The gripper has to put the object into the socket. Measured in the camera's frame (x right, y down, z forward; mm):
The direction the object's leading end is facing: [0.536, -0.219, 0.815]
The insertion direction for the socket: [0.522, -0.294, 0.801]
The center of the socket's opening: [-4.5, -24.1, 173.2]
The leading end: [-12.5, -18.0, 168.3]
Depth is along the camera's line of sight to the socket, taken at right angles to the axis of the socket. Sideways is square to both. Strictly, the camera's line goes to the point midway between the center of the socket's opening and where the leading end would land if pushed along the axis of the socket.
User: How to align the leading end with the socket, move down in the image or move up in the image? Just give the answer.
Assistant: up

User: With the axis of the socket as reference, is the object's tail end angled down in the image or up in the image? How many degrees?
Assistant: 4° up

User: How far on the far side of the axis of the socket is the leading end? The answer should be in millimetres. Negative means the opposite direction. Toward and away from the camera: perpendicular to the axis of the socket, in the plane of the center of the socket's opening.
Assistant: 4.7
